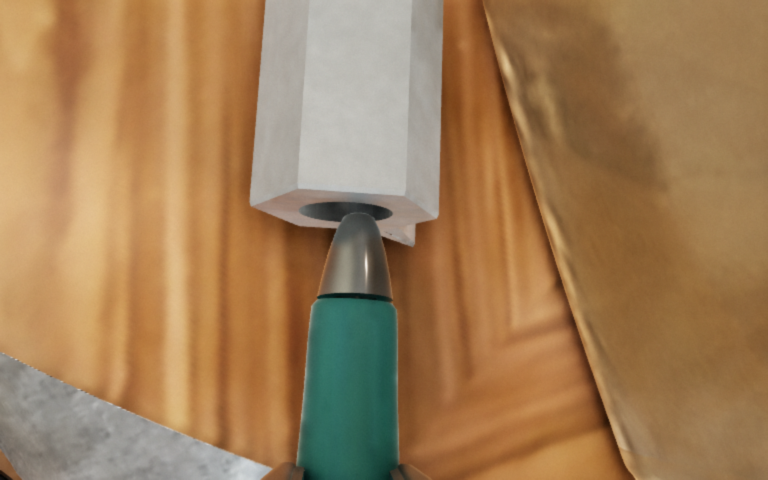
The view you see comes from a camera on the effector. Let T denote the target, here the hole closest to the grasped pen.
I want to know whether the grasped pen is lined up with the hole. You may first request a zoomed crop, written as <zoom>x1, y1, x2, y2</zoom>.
<zoom>130, 40, 570, 480</zoom>
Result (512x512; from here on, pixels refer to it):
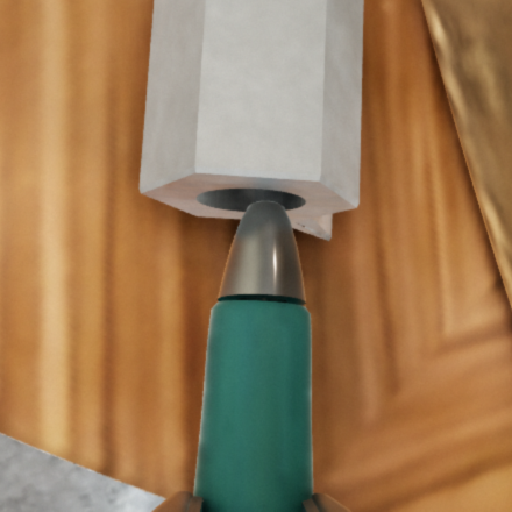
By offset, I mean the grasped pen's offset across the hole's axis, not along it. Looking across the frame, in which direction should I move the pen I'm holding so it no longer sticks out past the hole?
To the left.
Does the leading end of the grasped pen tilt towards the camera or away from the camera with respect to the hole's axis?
Away
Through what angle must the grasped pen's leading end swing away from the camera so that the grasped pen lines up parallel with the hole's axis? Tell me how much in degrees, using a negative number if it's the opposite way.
-4
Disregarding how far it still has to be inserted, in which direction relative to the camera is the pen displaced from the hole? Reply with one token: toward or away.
toward
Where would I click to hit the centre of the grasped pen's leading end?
[266, 204]
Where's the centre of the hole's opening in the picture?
[250, 201]
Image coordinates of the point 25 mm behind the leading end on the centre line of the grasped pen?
[254, 458]
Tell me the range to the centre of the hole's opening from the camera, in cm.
7.9 cm
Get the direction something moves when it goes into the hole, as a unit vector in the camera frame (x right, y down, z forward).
[0.04, -0.98, 0.19]
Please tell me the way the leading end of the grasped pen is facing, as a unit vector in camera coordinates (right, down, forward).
[0.03, -0.97, 0.25]
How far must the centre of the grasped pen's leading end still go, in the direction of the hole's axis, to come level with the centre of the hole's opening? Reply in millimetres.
1.2 mm
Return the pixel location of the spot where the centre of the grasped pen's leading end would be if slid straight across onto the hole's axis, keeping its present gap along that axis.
[250, 212]
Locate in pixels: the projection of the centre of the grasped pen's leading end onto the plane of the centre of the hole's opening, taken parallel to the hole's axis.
[266, 192]
